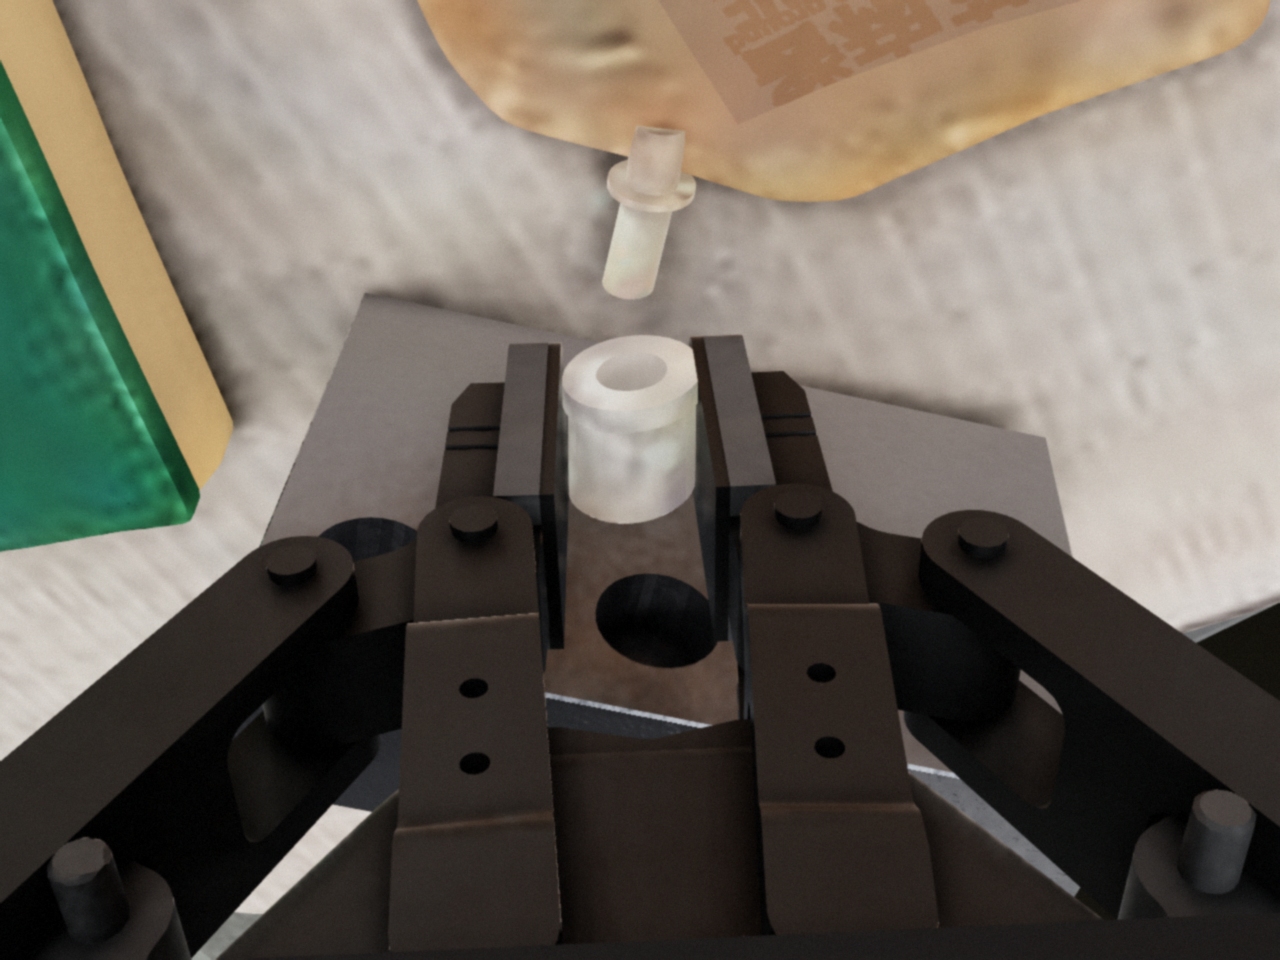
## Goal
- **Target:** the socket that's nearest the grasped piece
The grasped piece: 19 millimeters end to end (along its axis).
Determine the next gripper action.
Tilt the grasped piece's rear end 11.8 degrees right and 4.4 degrees closer to the camera, pivoting on its leading end. Move the grasped piece 8.3 mm right and 4.6 mm farther from the camera. Then slide it straight in.
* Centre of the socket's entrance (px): (657, 619)
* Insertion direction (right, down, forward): [-0.20, 0.75, 0.63]
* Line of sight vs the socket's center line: 46.2 degrees
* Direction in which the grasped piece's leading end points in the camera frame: [-0.01, 0.83, 0.55]
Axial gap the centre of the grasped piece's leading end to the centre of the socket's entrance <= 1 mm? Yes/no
No
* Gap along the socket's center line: 24.8 mm
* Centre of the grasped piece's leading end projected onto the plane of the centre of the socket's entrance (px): (595, 625)
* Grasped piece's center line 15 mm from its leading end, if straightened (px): (652, 403)
